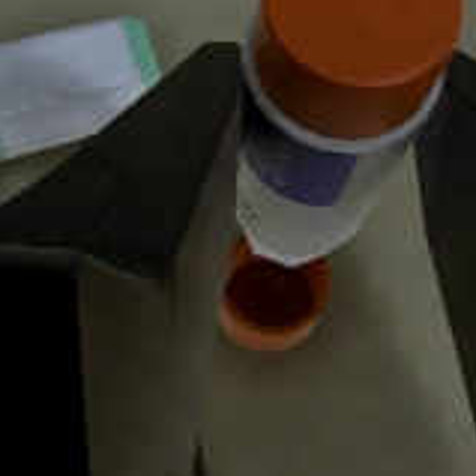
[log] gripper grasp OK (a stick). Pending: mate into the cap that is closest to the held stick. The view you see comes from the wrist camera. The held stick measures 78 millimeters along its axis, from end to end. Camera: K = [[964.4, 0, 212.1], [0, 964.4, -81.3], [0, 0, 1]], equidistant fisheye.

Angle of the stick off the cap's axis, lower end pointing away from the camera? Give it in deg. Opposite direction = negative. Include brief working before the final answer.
If it were straight, the stick would be seen about 19° from end-on
It's seen about 15° from end-on
Its tail end leans 19 - 15 = 4° towards the camera, so its lower end points away from the camera
Answer: +4
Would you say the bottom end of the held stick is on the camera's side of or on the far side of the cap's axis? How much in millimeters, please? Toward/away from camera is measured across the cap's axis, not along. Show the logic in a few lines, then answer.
Lower end at (290,216), cap at (274,280)
Gap along the axis ≈ 28.3 mm
Pushed straight in, it lands at (277,262)
Its miss has a component of 17.8 px away from the camera
Scale that way ≈ 5.08 px/mm
Offset = 17.8 / 5.08 = 3.5 mm
Answer: far side, 3.5 mm
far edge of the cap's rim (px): (287,235)
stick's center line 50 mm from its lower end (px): (328,107)
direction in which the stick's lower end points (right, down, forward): [-0.01, 0.53, 0.85]
